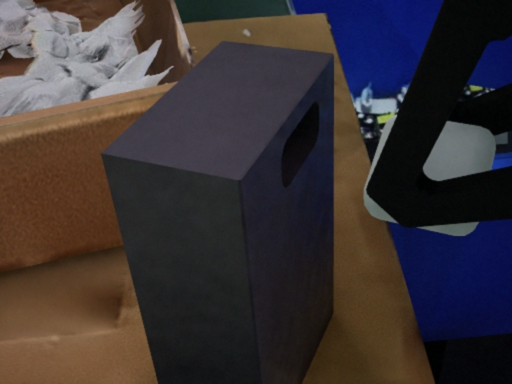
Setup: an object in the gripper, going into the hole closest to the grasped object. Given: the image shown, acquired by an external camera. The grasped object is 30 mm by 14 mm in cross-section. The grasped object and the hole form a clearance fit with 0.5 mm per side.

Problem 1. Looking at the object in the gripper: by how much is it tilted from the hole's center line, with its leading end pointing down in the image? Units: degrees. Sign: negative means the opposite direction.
-1.0
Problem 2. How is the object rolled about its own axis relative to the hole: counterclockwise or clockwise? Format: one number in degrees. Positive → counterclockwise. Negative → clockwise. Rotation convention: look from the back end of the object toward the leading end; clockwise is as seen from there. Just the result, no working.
24.5
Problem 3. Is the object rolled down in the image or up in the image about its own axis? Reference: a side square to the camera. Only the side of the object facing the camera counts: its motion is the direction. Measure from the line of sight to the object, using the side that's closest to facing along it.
up
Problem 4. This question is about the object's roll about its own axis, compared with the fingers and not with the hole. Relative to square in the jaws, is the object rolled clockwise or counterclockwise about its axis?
counterclockwise
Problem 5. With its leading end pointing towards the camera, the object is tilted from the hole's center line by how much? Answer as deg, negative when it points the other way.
0.8
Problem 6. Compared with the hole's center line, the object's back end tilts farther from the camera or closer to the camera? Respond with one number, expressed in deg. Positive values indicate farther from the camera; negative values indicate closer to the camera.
0.8
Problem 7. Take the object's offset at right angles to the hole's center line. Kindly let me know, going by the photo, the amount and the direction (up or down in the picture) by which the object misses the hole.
Down, 2 mm
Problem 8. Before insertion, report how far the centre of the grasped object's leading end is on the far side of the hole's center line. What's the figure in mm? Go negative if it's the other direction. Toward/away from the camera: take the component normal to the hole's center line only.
0
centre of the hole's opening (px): (301, 143)
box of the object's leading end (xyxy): [360, 116, 386, 209]
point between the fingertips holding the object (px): (399, 169)
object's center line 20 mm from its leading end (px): (448, 176)
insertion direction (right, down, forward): [-0.92, -0.18, 0.36]
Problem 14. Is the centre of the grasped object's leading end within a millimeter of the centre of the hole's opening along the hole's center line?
no
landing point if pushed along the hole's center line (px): (300, 149)
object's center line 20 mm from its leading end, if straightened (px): (448, 175)
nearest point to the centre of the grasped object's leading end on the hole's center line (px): (375, 155)
